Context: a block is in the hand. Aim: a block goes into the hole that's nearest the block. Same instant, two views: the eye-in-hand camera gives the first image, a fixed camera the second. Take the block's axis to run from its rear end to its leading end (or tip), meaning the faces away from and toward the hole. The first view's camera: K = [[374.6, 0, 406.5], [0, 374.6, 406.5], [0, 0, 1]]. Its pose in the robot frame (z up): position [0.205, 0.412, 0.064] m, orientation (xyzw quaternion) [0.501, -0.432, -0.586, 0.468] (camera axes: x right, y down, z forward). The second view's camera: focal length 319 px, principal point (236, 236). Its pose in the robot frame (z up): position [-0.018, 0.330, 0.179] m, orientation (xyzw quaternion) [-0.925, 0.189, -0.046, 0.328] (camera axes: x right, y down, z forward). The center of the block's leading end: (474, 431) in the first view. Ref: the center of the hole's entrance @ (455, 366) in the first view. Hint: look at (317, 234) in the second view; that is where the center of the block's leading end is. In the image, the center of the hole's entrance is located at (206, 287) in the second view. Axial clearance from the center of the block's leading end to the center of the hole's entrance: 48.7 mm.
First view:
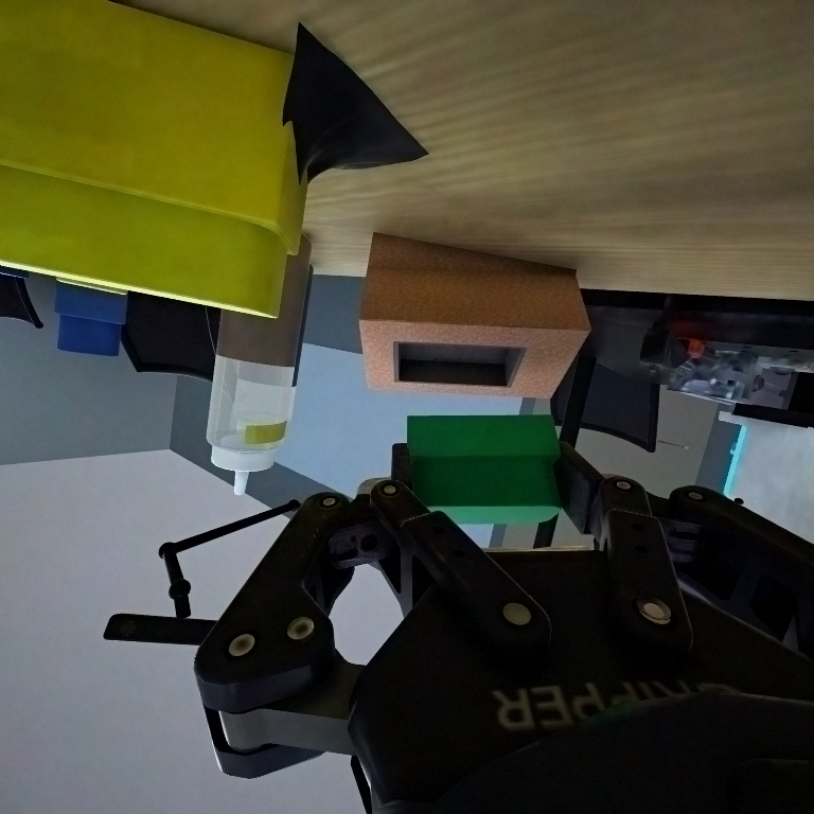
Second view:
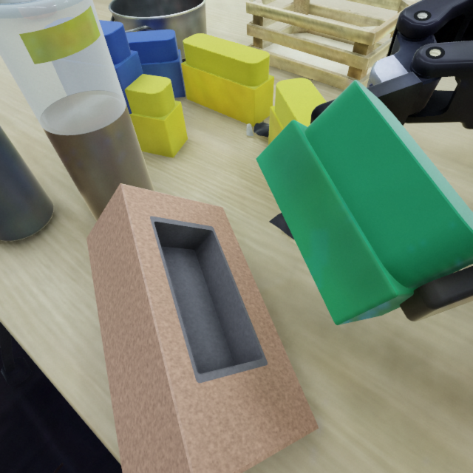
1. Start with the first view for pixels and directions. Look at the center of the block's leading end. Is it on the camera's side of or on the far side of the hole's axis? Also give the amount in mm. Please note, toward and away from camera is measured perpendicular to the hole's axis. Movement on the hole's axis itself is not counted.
camera's side, 11 mm
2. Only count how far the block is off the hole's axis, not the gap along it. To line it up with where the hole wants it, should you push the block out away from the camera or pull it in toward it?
Push out
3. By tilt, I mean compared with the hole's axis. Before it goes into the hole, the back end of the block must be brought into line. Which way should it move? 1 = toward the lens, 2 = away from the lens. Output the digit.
1
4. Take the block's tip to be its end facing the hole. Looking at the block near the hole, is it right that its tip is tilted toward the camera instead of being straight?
Yes
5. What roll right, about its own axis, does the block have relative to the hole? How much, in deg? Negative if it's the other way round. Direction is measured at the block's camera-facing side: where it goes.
-1
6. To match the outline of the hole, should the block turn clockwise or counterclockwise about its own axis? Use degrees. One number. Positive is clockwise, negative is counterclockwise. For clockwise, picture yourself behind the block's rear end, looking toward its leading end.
1
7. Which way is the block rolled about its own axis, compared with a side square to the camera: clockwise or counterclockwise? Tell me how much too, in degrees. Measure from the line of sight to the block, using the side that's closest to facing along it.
clockwise, 11°
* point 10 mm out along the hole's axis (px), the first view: (456, 380)
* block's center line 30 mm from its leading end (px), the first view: (481, 494)
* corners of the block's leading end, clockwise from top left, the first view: (406, 415), (553, 414), (532, 445), (407, 446)
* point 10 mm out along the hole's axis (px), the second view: (220, 275)
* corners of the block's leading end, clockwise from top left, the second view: (255, 157), (305, 175), (383, 315), (335, 325)
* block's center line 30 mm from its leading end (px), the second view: (394, 178)
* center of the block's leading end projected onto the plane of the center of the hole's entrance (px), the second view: (232, 301)
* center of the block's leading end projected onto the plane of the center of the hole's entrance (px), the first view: (470, 352)
